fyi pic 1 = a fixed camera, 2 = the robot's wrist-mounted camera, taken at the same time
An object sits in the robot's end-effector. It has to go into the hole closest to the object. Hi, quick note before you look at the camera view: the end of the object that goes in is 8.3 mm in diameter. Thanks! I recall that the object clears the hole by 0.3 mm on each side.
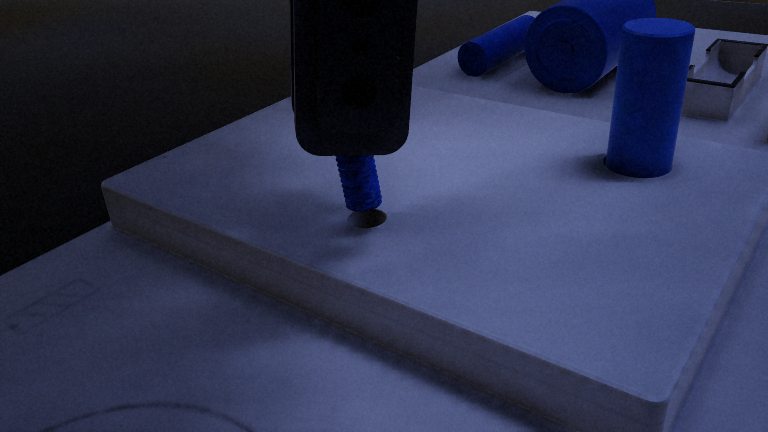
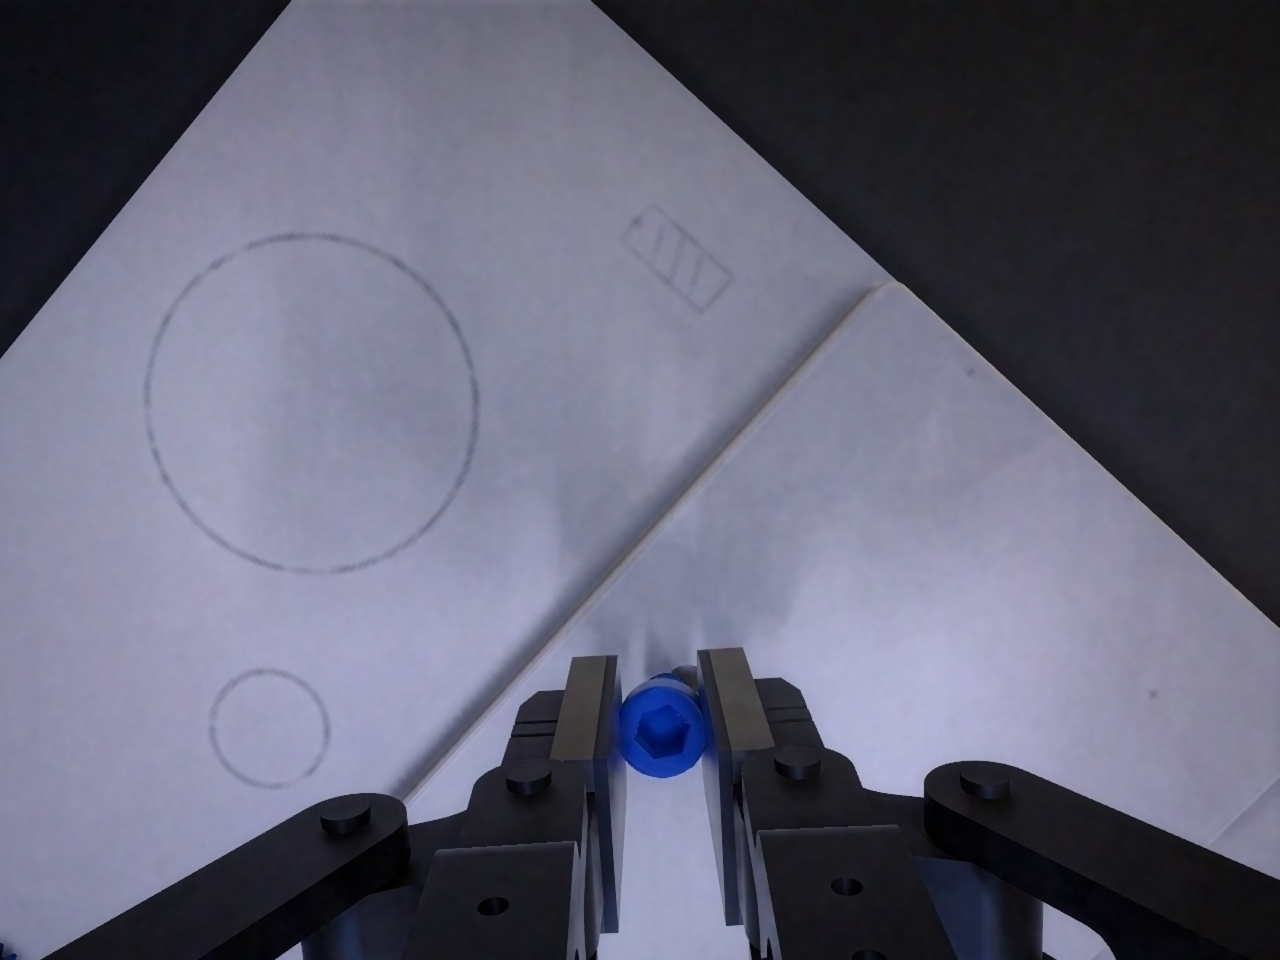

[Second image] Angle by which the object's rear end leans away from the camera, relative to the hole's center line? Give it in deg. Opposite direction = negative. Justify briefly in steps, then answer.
Leading end at (666, 697)
20 mm back along its center line: (662, 721)
If it were straight, that would be at (662, 736)
The difference has a component of 14.8 px nearer to the camera
At about 6.58 px/mm, that's 14.8 / 6.58 = 2.2 mm
Its rear end leans asin(2.2 / 20) = 6° that way, so its leading end points further from the camera
Answer: -6
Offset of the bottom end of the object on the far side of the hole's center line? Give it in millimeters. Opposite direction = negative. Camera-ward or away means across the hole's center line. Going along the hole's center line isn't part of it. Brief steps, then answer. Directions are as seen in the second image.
The second image: leading end at (666, 697), hole at (688, 691)
The first image: leading end at (364, 204), hole at (367, 217)
Let g be the gap along the axis, d the offset away from the second image's camera, and s the offset to the right in the second image
s ≈ -3.6 mm
In the second image it looks 1.2 mm out along the axis: 0.28 g + 0.96 d + 0.03 s = 1.2
In the first image it looks 3.1 mm out along the axis: 0.87 g - 0.01 d + 0.5 s = 3.1
Solving: g = 5.6 mm, d = -0.3 mm
Answer: -0.3
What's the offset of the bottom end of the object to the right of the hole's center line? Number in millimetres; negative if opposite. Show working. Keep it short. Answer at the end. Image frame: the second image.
Leading end at (666, 697), hole at (688, 691)
Gap along the axis ≈ 5.6 mm
Pushed straight in, it lands at (667, 687)
Its miss has a component of 21.1 px to the left
Scale that way ≈ 5.81 px/mm
Offset = 21.1 / 5.81 = 3.6 mm
Answer: -3.6
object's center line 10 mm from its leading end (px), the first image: (356, 164)
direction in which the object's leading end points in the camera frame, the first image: [0.16, 0.85, 0.50]
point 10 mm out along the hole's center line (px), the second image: (687, 708)
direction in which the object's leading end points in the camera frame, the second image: [0.05, 0.03, 1.00]
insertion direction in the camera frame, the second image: [0.05, -0.09, 0.99]
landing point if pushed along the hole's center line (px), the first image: (366, 225)
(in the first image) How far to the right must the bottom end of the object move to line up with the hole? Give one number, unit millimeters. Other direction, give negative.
0.3
